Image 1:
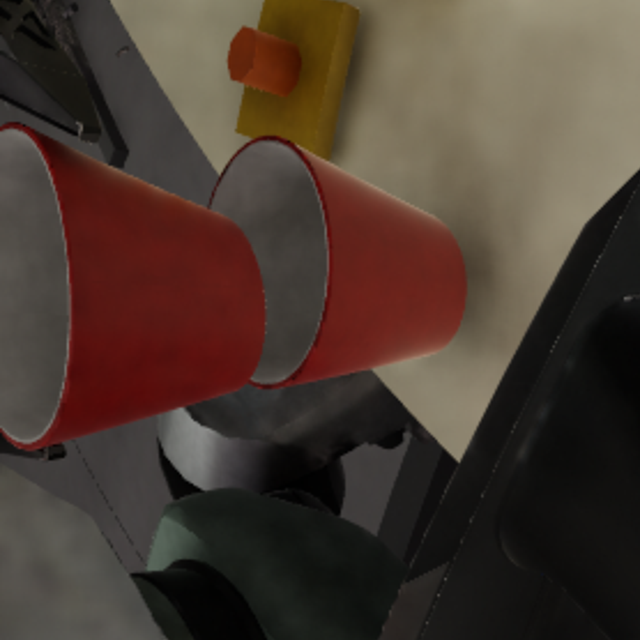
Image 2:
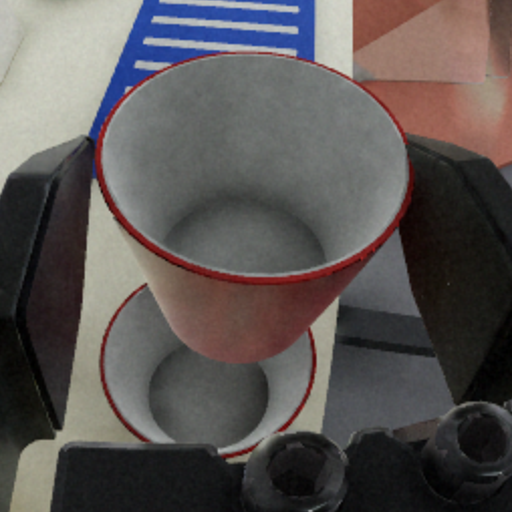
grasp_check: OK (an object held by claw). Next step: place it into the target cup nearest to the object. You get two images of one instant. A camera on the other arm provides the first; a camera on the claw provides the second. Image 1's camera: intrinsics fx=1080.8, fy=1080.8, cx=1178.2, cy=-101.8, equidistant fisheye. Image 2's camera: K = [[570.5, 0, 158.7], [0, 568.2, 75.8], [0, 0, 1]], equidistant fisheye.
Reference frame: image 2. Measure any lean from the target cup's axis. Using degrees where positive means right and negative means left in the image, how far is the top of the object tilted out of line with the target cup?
2°
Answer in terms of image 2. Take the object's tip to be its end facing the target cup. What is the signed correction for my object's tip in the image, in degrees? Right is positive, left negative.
2°
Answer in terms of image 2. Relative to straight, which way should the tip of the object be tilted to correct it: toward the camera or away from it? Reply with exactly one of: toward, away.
away
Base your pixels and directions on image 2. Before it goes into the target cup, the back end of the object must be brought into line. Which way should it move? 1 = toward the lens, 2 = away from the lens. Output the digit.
1
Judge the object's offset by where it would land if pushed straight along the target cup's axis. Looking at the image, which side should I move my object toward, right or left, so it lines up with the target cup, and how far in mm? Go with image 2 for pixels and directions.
Left, 6.7 mm
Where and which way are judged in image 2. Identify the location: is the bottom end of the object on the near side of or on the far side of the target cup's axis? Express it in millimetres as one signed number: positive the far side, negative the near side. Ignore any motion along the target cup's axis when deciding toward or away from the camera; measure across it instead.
9.9
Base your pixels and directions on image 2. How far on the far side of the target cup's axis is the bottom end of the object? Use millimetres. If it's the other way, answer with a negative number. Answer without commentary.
9.9
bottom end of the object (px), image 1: (216, 302)
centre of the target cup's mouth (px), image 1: (260, 261)
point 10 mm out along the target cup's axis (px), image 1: (223, 254)
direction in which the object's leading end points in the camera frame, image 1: [0.07, 0.31, 0.95]
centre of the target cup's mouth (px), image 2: (207, 356)
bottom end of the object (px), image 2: (238, 295)
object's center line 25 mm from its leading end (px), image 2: (247, 233)
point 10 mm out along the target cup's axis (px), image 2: (207, 342)
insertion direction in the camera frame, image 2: [0.08, 0.73, 0.68]
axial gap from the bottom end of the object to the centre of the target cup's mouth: 15.7 mm
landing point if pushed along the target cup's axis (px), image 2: (236, 321)
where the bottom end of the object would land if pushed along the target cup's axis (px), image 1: (275, 310)
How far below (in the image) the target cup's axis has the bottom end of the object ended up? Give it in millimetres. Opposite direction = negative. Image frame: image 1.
9.8
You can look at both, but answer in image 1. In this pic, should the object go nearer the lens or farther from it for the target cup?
Farther
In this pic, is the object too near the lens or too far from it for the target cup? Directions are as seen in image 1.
Too near
